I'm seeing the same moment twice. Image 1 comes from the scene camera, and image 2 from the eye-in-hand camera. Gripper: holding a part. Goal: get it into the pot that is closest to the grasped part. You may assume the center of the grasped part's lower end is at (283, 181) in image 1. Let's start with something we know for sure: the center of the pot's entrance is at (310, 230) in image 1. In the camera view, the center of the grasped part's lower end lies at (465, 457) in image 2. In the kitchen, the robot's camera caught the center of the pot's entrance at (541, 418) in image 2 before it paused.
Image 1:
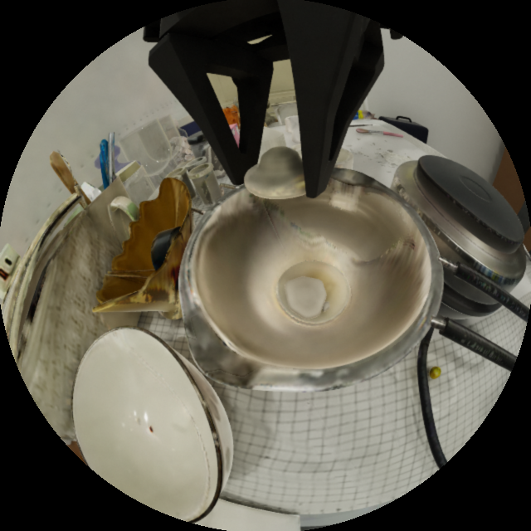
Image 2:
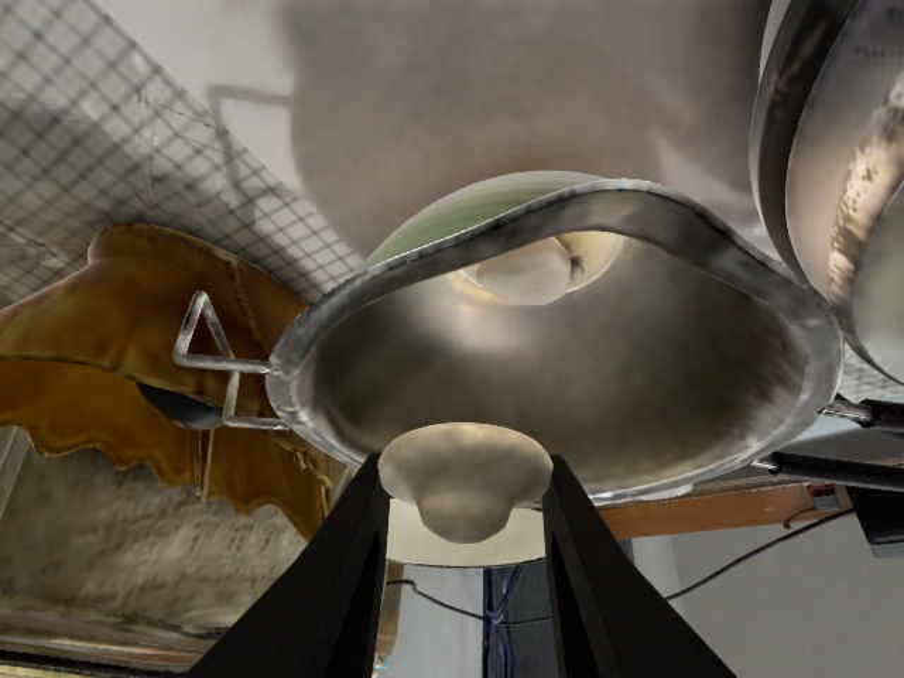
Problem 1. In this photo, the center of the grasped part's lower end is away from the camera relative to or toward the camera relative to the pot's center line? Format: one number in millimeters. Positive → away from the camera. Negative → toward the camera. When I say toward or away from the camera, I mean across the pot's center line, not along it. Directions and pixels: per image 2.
-13.1

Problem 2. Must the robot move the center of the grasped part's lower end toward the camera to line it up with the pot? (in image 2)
no

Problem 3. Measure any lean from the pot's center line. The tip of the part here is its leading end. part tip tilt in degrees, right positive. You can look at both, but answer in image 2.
-2

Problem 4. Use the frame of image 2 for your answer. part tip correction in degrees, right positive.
2

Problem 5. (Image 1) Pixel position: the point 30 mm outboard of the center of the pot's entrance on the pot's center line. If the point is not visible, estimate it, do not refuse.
(306, 168)

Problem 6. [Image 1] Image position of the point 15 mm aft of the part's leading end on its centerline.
(279, 152)

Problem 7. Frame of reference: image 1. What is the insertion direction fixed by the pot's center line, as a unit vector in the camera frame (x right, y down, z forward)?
[0.20, 0.58, 0.79]

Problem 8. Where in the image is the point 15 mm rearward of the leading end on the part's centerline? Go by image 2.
(464, 529)

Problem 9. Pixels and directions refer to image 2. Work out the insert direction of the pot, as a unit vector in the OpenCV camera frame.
[0.05, -0.82, 0.57]

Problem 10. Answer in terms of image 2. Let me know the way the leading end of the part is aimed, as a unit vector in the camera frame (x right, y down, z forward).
[0.02, -0.80, 0.59]

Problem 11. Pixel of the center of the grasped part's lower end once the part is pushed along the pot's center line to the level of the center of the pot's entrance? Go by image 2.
(467, 391)

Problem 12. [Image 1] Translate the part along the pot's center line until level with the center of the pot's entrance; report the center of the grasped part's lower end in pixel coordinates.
(287, 207)

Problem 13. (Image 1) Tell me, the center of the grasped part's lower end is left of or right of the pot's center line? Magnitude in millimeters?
left, 9.9 mm

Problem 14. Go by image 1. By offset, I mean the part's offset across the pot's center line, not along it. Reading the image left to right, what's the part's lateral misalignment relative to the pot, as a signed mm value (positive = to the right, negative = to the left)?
-9.9 mm
